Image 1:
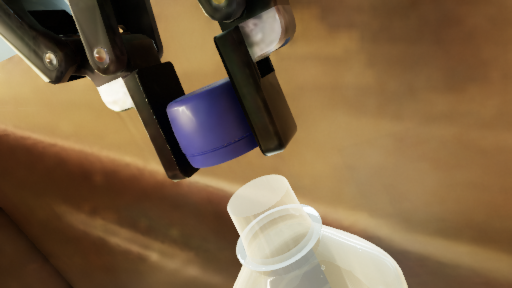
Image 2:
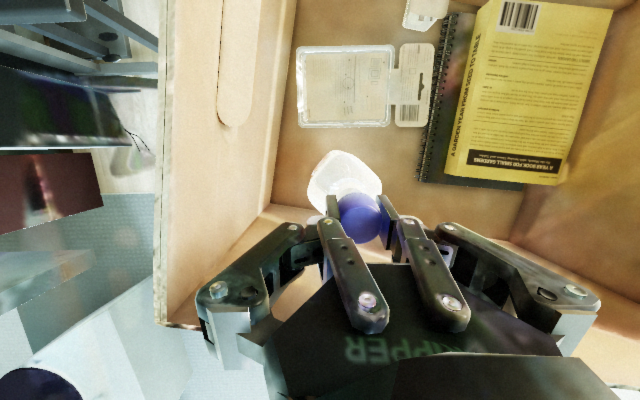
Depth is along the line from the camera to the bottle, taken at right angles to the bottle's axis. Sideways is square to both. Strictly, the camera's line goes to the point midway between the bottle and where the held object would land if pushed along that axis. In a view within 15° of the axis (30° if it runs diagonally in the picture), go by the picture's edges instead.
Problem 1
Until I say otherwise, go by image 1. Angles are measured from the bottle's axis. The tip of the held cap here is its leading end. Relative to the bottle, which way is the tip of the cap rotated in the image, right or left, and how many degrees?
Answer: Left, 4 degrees
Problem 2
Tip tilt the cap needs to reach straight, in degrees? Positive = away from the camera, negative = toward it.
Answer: +9°
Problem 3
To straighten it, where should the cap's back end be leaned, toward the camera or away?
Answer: It should be leaned toward the camera.
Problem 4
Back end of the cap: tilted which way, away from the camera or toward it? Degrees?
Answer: Away from the camera, 9°
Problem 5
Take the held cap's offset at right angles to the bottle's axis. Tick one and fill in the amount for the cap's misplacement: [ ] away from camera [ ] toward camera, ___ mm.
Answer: Away from camera, 1.7 mm
